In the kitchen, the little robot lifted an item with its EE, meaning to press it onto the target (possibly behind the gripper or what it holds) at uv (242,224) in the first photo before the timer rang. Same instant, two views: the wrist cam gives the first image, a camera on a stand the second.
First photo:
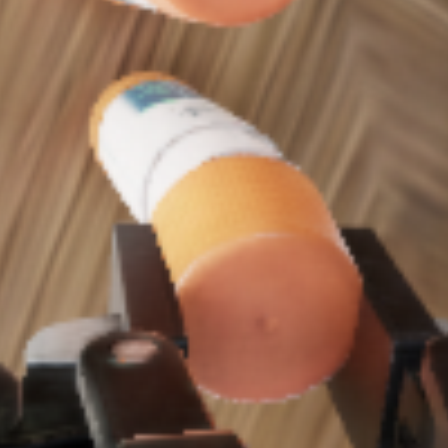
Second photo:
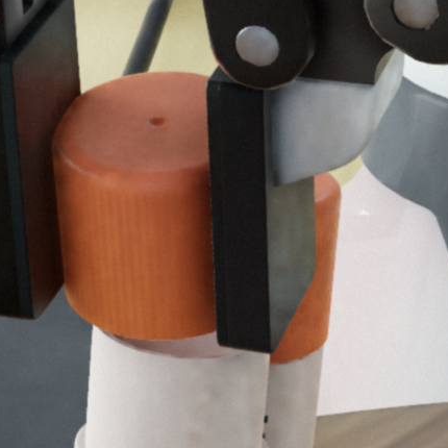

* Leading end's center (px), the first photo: (237, 238)
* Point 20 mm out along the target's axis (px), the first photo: (276, 255)
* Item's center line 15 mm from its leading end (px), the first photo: (254, 288)
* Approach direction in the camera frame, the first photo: [-0.12, -0.27, 0.95]
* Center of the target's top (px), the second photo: (182, 319)
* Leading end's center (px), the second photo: (168, 279)
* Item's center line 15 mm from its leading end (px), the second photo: (161, 184)
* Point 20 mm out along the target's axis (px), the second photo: (194, 179)
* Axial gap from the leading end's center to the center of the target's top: 5.7 mm
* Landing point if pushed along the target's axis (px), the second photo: (165, 318)
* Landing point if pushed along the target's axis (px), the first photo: (228, 230)

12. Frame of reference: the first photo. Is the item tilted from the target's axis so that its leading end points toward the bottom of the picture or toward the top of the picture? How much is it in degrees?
14° up

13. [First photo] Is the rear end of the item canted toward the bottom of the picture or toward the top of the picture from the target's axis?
Down

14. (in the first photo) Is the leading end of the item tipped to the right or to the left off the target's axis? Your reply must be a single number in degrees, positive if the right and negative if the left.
+3

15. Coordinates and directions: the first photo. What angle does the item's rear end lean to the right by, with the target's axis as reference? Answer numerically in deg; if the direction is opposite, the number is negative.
-3

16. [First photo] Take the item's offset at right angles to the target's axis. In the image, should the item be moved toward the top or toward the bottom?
Top

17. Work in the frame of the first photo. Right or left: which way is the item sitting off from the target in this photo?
left

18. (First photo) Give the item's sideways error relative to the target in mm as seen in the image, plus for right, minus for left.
-2.2 mm
